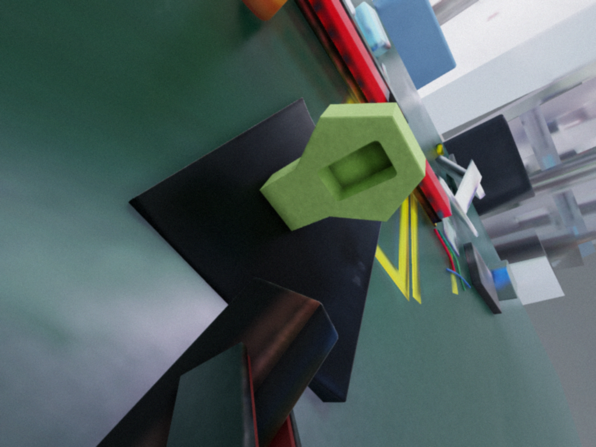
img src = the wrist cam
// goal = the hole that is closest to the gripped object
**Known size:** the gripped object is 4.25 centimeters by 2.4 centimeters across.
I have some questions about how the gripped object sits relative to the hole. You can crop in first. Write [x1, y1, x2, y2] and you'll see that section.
[240, 70, 550, 380]
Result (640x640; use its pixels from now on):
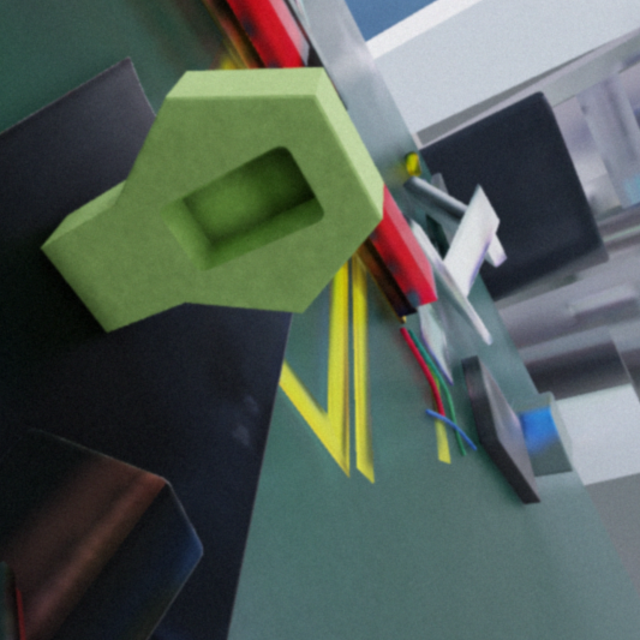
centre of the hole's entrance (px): (238, 213)
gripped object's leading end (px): (114, 482)
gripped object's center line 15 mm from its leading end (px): (70, 538)
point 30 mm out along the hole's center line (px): (217, 266)
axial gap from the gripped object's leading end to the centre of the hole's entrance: 89.2 mm
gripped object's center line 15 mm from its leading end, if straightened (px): (90, 541)
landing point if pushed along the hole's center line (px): (206, 265)
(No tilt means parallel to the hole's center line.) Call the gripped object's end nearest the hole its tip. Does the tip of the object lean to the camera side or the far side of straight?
It leans to the camera side, by 15°.
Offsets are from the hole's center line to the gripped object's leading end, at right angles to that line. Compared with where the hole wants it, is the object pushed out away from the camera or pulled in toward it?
Pushed out
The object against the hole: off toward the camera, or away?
away
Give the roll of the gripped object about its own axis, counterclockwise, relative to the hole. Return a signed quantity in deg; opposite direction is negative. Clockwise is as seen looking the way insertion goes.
-16
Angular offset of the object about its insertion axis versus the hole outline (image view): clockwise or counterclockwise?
clockwise
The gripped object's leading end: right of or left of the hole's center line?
left
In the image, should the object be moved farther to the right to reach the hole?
Yes
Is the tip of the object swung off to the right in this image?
Yes.
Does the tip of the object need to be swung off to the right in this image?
No.
